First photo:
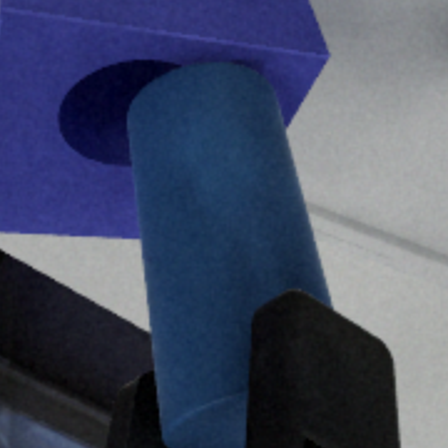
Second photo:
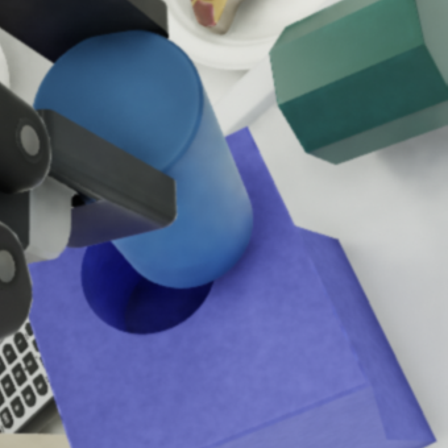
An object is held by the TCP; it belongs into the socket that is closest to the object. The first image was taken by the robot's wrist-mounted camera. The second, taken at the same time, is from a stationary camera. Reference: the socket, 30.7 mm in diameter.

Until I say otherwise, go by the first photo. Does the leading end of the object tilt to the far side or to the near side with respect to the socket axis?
Near side

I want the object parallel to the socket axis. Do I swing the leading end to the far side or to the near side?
Far side
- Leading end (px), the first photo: (202, 111)
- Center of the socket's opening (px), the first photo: (137, 116)
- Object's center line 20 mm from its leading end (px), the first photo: (219, 198)
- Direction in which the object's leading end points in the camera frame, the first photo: [-0.16, -0.77, 0.62]
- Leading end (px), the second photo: (185, 224)
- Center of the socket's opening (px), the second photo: (147, 267)
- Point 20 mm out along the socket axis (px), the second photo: (121, 234)
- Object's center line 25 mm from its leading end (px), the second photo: (160, 183)
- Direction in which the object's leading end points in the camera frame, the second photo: [0.34, 0.28, 0.90]
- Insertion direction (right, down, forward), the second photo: [0.36, 0.32, 0.87]
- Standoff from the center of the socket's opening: 2 mm
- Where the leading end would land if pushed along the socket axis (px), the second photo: (186, 226)
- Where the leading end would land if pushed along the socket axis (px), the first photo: (200, 105)

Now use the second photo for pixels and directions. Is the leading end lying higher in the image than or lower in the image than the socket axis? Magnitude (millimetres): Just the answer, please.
Higher, 8 mm

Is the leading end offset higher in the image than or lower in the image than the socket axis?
Higher
